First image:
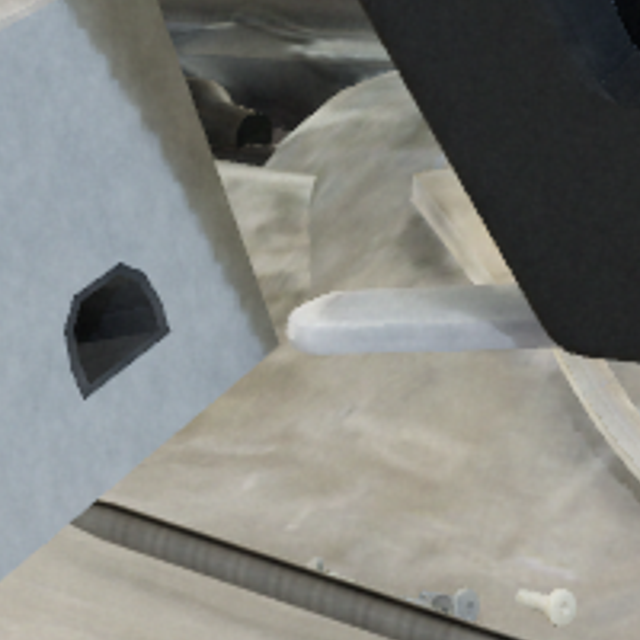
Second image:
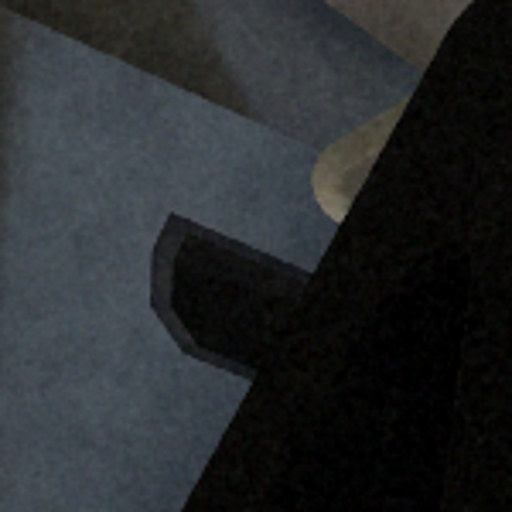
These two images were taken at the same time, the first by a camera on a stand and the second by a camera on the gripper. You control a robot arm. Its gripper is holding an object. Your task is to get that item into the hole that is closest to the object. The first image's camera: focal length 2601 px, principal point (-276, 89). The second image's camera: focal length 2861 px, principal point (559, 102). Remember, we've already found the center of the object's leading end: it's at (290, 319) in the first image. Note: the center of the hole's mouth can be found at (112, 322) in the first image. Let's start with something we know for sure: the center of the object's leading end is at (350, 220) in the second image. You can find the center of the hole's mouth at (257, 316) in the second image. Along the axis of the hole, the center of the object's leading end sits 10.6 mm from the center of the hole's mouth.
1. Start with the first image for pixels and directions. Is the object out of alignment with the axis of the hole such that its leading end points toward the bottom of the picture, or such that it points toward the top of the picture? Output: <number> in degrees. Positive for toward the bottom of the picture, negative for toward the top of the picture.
-7
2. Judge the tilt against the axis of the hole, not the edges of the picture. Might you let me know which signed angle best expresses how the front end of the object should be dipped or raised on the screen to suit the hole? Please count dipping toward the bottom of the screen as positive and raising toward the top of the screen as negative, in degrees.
+7°
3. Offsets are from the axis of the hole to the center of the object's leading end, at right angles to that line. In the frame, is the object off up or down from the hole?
down
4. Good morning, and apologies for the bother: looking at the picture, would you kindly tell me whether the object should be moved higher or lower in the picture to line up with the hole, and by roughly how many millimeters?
Higher, by 1.6 mm
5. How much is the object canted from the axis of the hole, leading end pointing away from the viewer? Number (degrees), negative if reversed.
-3
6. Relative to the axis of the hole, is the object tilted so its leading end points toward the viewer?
yes
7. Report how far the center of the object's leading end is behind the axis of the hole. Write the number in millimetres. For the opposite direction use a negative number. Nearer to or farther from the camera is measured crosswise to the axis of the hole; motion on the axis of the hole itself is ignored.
+2.1
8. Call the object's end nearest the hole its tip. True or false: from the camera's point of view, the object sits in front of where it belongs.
False
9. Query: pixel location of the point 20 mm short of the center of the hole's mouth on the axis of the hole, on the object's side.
(414, 269)
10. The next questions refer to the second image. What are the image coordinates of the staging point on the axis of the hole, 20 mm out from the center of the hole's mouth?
(485, 249)
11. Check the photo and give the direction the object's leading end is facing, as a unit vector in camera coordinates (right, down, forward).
[-0.53, 0.30, 0.79]
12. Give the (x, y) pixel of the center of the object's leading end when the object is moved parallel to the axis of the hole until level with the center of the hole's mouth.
(239, 258)
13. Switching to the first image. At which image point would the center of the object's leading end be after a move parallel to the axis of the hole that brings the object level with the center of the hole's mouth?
(137, 344)
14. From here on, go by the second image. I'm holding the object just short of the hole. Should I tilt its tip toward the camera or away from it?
Away from the camera.
